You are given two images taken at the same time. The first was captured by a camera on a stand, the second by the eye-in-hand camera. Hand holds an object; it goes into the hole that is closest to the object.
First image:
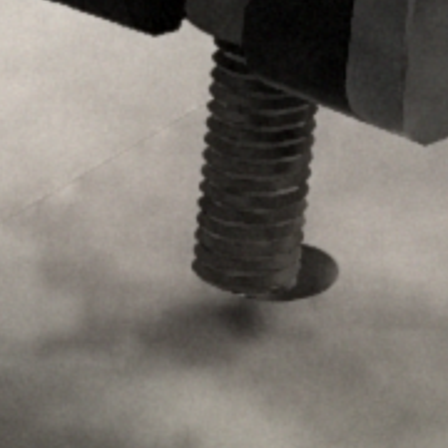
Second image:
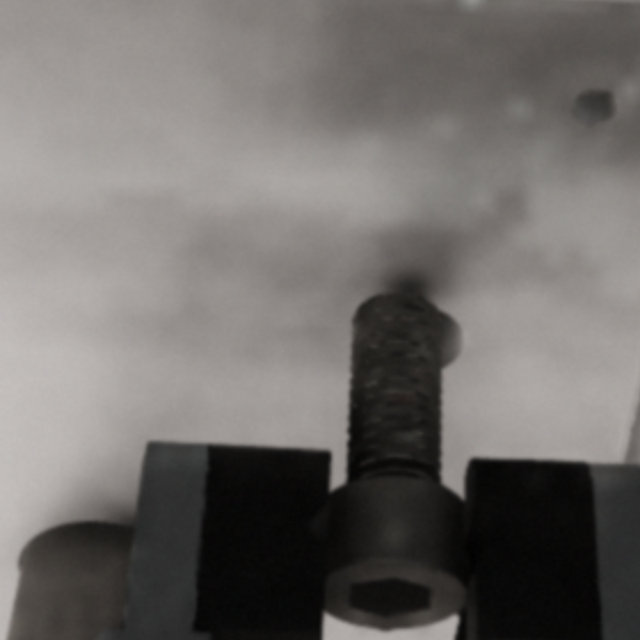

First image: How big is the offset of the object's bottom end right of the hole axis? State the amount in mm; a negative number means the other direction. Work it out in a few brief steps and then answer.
Leading end at (244, 275), hole at (279, 270)
Gap along the axis ≈ 3.7 mm
Pushed straight in, it lands at (245, 316)
Its miss has a component of 34.4 px left
Scale that way ≈ 13.02 px/mm
Offset = 34.4 / 13.02 = 2.6 mm
Final answer: -2.6
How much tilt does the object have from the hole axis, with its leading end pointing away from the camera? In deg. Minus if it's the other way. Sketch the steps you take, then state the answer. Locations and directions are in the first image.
If it were straight, the object would be seen about 59° from end-on
It's seen about 67° from end-on
Its tail end leans 67 - 59 = 8° away from the camera, so its leading end points towards the camera
Final answer: -8
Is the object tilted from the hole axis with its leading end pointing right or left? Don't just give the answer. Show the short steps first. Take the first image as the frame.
Leading end at (244, 275)
10 mm back along its center line: (257, 153)
If it were straight, that would be at (242, 160)
The difference has a component of 15.3 px right
At about 13.47 px/mm, that's 15.3 / 13.47 = 1.1 mm
Its tail end leans asin(1.1 / 10) = 6° that way, so its leading end points left
Final answer: left
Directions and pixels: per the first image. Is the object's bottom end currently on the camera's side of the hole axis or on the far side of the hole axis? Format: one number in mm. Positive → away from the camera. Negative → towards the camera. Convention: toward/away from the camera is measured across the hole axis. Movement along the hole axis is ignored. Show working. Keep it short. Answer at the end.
The first image: leading end at (244, 275), hole at (279, 270)
The second image: leading end at (397, 316), hole at (417, 341)
Let g be the gap along the axis, d the offset away from the first image's camera, and s the offset to the right in the first image
s ≈ -2.6 mm
In the first image it looks -0.4 mm out along the axis: 0.86 g + 0.52 d = -0.4
In the second image it looks -1.8 mm across the axis (right is positive): 0.59 d - 0.81 s = -1.8
Solving: g = 3.5 mm, d = -6.6 mm
Final answer: -6.6
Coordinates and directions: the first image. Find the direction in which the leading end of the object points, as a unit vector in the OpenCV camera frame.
[-0.07, 0.92, 0.38]
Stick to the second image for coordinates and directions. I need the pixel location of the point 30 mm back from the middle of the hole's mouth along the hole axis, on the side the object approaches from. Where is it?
(418, 597)
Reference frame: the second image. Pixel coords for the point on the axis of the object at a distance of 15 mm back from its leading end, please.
(394, 457)
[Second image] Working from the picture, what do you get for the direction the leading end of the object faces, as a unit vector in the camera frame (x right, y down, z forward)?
[-0.03, -0.81, 0.58]
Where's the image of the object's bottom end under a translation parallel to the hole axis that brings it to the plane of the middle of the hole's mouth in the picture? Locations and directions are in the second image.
(397, 288)
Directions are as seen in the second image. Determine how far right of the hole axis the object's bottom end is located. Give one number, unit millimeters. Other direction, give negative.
-1.9
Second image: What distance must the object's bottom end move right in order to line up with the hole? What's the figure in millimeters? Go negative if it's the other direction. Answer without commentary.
1.9
